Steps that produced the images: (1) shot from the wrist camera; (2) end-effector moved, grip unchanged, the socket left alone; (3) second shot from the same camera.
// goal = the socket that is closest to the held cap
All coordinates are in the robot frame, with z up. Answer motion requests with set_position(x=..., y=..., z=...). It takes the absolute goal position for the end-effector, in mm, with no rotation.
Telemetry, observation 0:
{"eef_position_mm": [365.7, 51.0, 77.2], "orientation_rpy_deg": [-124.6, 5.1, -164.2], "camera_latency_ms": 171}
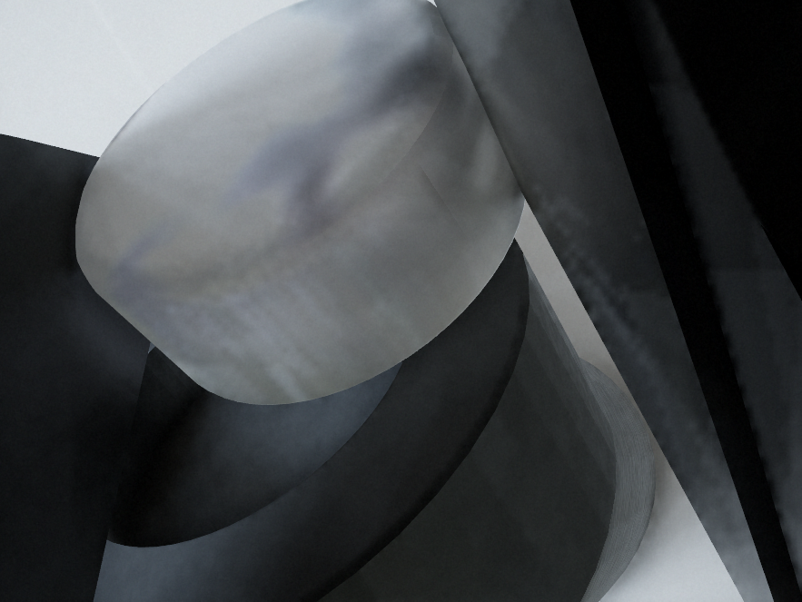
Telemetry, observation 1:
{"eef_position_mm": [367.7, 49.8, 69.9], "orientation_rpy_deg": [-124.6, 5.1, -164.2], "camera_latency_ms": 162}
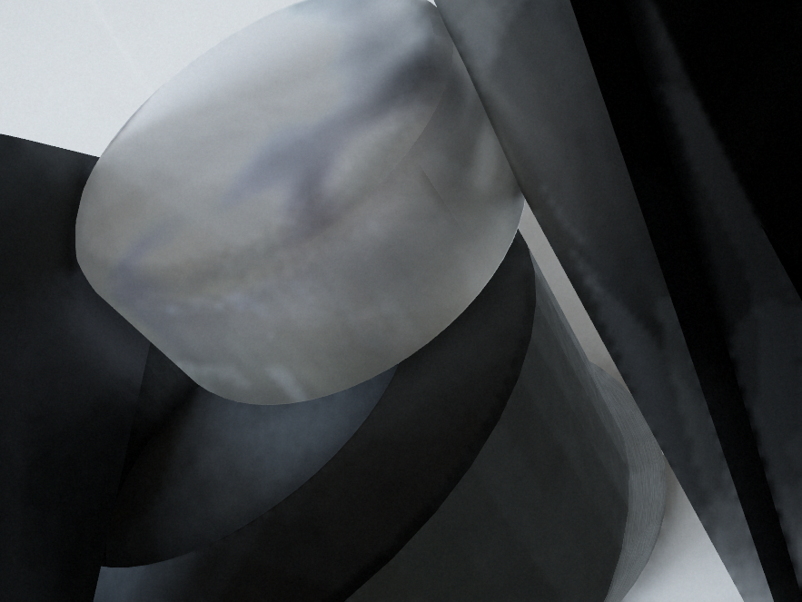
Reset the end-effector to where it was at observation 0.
set_position(x=365.7, y=51.0, z=77.2)
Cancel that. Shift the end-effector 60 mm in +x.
set_position(x=427.7, y=49.8, z=69.9)
